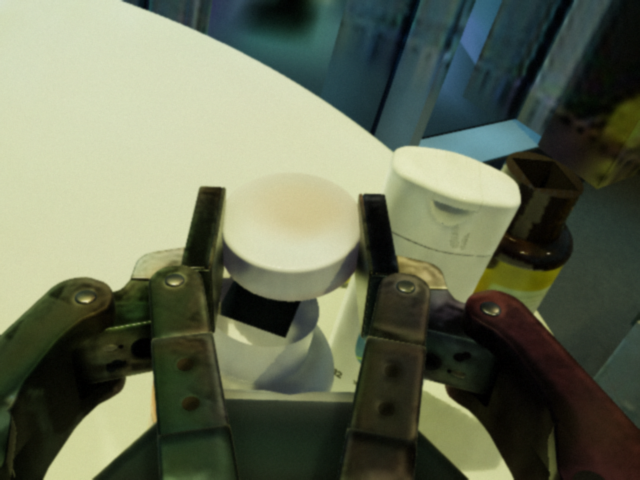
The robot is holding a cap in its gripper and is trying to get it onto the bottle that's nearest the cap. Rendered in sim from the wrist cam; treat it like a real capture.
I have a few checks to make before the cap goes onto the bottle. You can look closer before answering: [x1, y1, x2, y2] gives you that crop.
[160, 150, 430, 420]
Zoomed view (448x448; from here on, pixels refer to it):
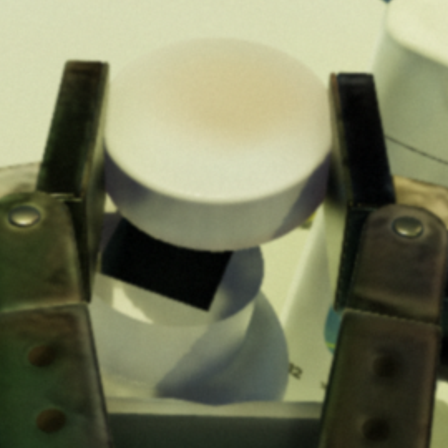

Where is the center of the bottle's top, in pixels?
(168, 251)

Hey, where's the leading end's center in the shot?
(217, 163)

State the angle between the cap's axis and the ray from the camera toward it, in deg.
43.9°

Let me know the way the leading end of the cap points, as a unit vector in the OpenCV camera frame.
[-0.04, 0.70, 0.71]

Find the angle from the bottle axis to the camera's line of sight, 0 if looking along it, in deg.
46.3°

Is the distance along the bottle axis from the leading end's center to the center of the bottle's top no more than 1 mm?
no

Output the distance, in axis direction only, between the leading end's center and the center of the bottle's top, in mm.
16.9 mm

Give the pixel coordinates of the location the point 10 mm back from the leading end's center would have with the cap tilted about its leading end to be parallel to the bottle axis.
(229, 118)

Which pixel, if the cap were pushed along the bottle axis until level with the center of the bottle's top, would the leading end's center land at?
(198, 233)

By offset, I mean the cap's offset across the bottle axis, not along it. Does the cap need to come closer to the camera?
Yes.

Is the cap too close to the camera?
No.

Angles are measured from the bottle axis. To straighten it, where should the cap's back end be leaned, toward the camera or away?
It should be leaned away from the camera.

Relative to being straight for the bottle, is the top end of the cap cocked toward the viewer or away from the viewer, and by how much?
Toward the viewer, 8.2°

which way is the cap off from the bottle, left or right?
right

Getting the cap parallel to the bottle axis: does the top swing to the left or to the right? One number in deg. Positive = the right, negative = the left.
+9.7
